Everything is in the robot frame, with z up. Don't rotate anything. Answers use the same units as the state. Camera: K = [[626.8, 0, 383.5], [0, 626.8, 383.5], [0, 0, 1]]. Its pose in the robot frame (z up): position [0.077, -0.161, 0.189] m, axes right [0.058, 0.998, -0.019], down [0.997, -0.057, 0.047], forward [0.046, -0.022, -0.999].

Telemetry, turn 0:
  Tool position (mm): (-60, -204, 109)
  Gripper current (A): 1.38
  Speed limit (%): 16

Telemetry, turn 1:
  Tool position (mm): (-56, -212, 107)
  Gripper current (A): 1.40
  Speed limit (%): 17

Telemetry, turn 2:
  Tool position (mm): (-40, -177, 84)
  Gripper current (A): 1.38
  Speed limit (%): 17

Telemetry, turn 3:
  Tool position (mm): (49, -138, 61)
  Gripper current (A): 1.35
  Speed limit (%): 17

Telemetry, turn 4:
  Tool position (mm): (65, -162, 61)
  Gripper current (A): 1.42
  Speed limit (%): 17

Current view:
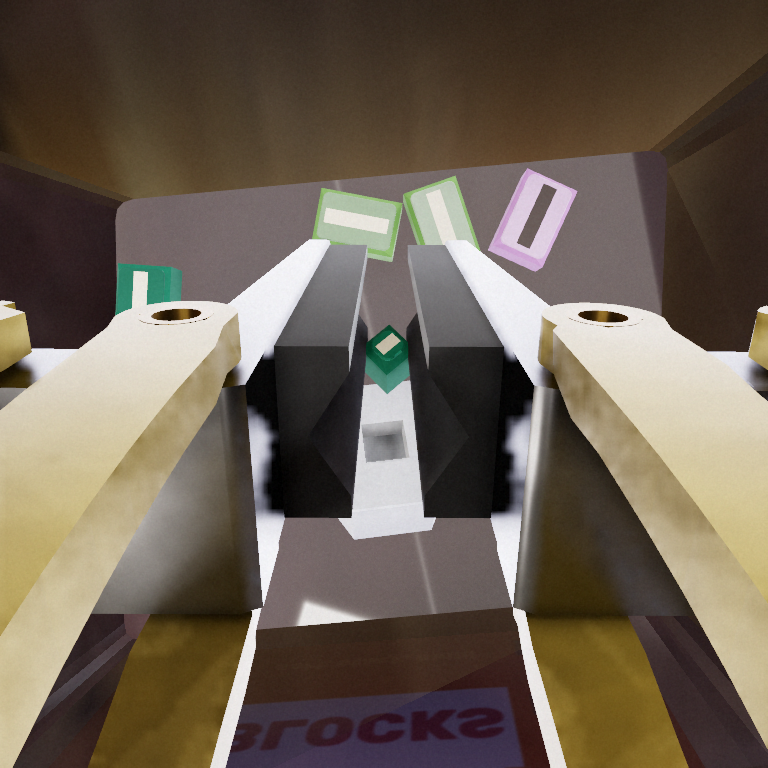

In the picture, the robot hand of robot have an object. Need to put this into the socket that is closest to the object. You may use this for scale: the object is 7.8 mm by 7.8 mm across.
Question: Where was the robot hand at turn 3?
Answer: (49, -138, 61)

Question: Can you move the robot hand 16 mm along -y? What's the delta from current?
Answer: (0, -16, 0)
